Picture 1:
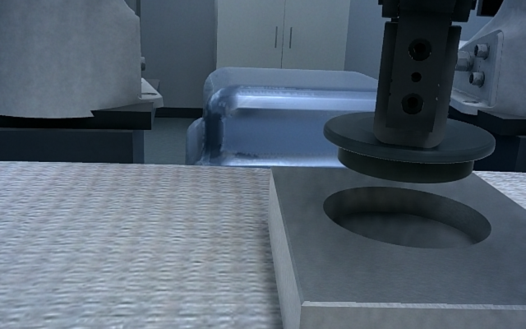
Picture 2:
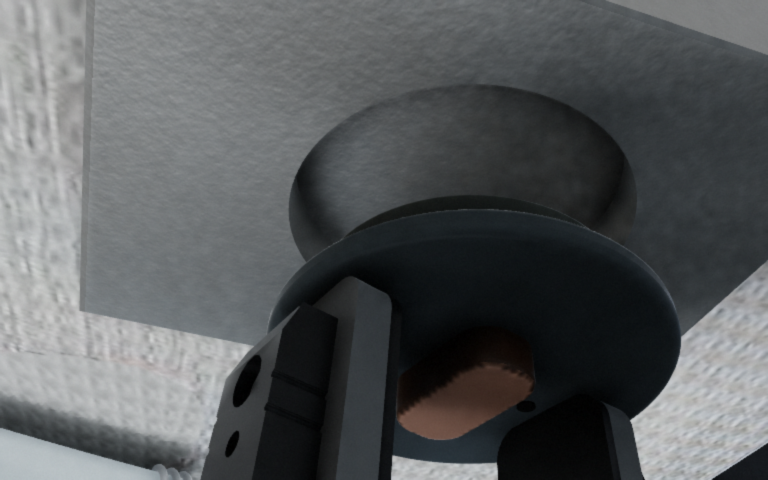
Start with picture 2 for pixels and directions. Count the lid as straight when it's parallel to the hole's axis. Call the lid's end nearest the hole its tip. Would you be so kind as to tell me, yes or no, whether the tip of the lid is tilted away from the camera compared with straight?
Yes
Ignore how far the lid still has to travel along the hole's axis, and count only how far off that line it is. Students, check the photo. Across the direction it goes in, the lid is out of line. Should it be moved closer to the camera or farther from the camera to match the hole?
Farther
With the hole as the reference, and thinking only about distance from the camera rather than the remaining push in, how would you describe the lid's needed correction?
Further from the camera
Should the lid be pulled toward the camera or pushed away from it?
pushed
